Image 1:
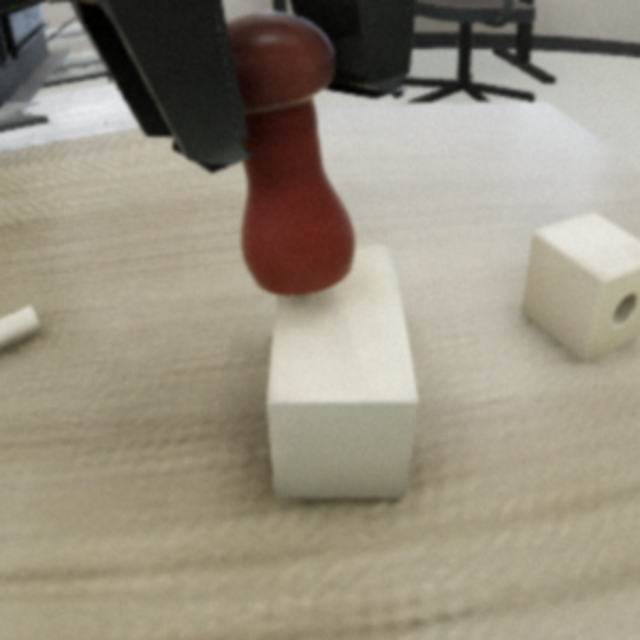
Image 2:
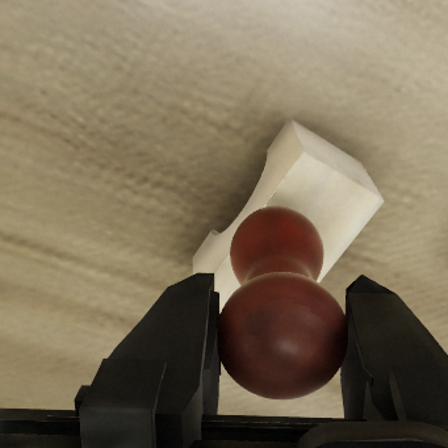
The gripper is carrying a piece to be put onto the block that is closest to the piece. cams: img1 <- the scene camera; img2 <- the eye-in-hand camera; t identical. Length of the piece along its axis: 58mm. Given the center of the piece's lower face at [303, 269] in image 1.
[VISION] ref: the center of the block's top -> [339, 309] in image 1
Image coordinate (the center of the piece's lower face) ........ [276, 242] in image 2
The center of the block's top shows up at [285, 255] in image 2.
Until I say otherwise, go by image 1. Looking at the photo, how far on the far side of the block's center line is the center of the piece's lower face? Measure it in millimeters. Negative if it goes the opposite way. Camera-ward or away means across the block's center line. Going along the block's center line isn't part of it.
+5.5
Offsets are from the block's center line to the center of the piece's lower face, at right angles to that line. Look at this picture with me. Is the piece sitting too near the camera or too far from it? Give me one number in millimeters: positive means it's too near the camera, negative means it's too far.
-5.5 mm
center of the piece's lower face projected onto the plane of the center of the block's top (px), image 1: [304, 296]
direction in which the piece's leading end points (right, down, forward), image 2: [0.00, -0.37, 0.93]
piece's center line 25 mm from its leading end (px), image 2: [278, 285]
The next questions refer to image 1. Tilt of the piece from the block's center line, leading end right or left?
right
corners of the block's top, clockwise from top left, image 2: [303, 150], [386, 201], [270, 345], [190, 307]
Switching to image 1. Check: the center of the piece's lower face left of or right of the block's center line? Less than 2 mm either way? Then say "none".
left
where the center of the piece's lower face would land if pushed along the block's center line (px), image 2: [273, 230]
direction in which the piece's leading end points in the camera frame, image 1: [0.20, 0.77, 0.61]
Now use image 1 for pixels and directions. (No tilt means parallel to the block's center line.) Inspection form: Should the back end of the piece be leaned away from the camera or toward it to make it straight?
The back end should be leaned 2° toward the camera.
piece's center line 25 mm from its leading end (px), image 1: [284, 167]
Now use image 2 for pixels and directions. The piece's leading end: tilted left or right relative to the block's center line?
right
